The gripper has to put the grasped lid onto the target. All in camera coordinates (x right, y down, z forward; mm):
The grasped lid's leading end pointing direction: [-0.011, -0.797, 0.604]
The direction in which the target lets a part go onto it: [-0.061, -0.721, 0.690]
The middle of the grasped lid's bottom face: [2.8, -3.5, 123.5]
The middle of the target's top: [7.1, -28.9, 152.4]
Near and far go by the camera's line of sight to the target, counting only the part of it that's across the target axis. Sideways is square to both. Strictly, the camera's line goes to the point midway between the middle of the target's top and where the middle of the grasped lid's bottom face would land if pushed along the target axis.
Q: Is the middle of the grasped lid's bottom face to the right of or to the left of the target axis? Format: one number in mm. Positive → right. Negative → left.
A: -6.2
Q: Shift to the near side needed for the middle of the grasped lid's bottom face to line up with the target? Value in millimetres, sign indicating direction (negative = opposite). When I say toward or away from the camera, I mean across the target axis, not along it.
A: -4.2
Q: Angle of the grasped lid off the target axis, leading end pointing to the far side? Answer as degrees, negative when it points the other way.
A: -6.2
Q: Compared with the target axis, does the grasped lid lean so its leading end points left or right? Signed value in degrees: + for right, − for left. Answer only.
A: 3.7
